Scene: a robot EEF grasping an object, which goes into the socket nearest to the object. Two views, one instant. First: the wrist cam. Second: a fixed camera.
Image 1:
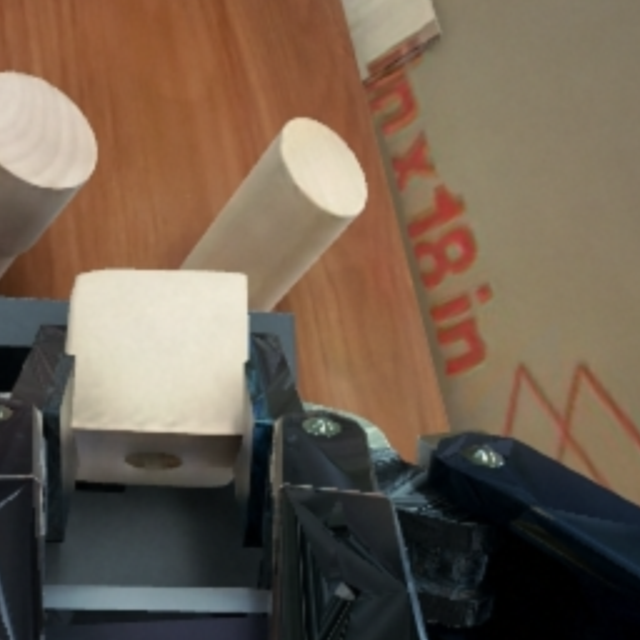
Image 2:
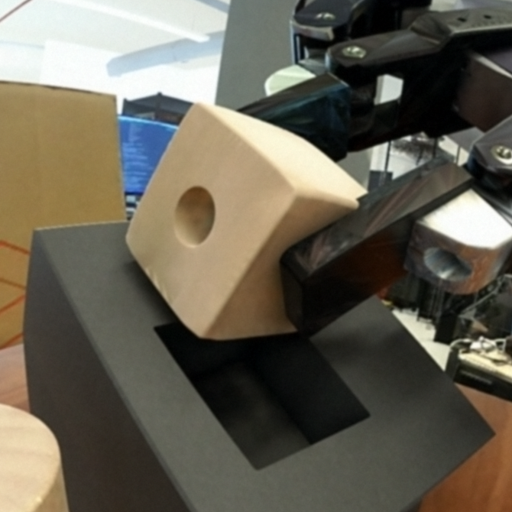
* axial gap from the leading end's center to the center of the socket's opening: 2.7 mm
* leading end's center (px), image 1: (154, 413)
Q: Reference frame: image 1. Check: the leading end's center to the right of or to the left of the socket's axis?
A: right
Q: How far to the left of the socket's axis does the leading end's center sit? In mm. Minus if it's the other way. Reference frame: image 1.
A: -20.2
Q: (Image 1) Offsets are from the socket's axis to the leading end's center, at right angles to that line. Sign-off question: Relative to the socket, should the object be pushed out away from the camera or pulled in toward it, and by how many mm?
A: Out away from the camera, 2.8 mm
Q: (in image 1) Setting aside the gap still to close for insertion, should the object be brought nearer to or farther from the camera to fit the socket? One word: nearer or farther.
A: farther
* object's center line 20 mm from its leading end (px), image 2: (266, 202)
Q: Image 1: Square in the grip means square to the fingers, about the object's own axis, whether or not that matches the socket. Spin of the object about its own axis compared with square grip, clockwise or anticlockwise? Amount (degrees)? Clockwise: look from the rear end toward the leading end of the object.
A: 0.6 deg clockwise
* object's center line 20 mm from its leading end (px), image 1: (156, 371)
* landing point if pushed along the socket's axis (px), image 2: (210, 297)
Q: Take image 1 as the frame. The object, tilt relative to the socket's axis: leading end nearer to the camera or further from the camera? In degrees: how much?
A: 7.1 deg further
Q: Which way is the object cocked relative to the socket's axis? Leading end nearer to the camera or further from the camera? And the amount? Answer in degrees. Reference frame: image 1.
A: 7.1 deg further
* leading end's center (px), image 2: (215, 287)
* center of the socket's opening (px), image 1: (49, 414)
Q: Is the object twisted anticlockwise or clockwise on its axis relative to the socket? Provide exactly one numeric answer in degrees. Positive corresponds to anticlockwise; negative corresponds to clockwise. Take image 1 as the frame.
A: 0.2
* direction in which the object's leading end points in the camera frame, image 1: [-0.06, 0.36, 0.93]
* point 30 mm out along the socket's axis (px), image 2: (354, 240)
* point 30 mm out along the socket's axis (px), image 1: (32, 327)
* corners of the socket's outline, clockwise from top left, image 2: (152, 326), (279, 303), (372, 416), (251, 473)
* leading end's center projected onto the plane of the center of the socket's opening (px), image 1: (154, 419)
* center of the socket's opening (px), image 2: (267, 373)
